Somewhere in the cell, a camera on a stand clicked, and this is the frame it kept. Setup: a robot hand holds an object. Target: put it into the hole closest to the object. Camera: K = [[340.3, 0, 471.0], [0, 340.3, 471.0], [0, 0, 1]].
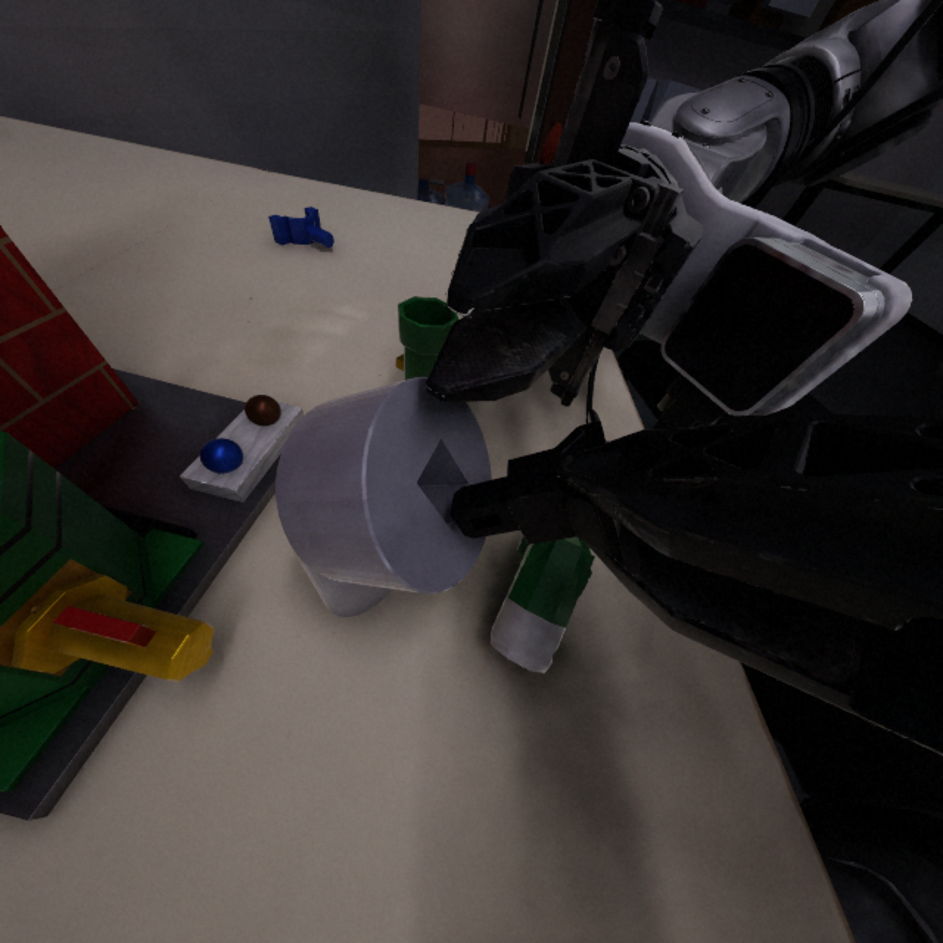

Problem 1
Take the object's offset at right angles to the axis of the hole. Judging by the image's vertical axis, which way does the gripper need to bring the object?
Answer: Up

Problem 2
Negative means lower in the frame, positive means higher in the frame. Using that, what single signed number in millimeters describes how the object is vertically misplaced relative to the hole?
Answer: -9 mm

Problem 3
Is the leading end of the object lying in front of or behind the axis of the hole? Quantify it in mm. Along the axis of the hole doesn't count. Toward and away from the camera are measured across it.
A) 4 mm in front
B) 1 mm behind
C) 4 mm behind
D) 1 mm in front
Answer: C

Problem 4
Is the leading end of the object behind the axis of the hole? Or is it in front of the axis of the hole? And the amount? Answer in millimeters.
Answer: 4 mm behind

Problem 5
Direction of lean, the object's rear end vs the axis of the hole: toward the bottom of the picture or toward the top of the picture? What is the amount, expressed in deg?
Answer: 10° up

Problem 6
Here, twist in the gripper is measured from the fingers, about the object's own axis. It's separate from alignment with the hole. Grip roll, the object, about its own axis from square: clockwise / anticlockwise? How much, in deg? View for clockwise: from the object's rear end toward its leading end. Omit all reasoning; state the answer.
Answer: 1° anticlockwise

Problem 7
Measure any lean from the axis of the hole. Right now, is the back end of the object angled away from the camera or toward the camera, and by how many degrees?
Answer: Away from the camera, 9 degrees

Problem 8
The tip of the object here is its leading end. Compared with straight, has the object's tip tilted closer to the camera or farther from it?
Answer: Closer to the camera.

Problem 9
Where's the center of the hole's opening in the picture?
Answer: [445, 483]

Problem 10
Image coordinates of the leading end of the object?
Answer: [458, 514]

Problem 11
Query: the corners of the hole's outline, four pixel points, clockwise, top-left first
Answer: [441, 438], [468, 483], [449, 527], [416, 482]

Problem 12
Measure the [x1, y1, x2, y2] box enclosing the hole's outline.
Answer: [416, 438, 468, 527]

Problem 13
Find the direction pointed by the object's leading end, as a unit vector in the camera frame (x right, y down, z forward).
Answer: [-0.91, 0.23, 0.35]

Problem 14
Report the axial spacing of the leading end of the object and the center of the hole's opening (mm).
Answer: 2

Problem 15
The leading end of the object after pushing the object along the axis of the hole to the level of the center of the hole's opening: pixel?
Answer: [453, 514]

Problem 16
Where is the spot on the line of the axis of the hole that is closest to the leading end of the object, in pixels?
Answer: [450, 483]

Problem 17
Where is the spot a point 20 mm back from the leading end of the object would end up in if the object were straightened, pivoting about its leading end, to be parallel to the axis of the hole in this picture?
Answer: [522, 514]
